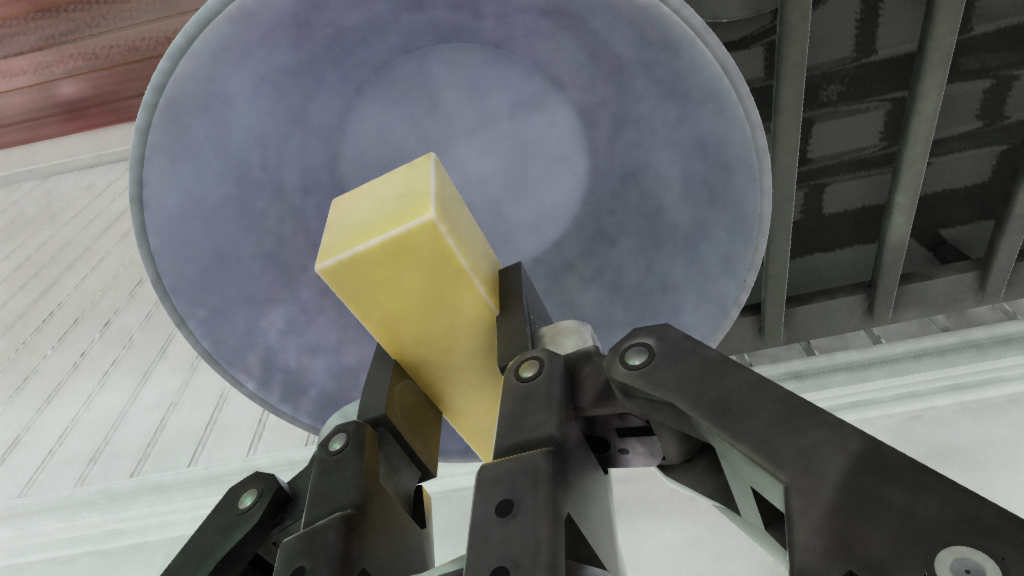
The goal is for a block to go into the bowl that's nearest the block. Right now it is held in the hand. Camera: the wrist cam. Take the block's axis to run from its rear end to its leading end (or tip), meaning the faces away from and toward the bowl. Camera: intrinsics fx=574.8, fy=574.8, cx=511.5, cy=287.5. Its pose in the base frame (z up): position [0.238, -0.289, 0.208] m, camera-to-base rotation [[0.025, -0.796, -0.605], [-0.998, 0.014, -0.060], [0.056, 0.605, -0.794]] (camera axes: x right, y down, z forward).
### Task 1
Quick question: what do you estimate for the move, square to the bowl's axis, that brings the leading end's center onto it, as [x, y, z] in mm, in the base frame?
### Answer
[0.4, -0.1, 0.0]
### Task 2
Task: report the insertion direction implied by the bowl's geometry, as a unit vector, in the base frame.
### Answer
[0.00, 0.00, -1.00]
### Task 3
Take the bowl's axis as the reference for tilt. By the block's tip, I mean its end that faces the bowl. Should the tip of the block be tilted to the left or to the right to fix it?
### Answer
The tip should be tilted to the right.
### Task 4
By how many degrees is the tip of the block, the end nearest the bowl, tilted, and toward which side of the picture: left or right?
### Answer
3° to the left
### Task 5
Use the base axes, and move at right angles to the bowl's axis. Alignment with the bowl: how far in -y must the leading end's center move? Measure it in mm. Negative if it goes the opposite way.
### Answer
0.1
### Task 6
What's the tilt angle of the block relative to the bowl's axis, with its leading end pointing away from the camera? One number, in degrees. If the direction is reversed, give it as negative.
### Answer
-1
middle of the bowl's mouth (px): (465, 273)
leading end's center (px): (464, 296)
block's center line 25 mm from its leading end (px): (469, 365)
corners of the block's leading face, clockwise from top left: (330, 198), (433, 148), (564, 369), (485, 399)
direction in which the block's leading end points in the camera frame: [-0.11, -0.63, 0.77]
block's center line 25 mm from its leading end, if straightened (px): (463, 363)
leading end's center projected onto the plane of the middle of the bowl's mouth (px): (464, 274)
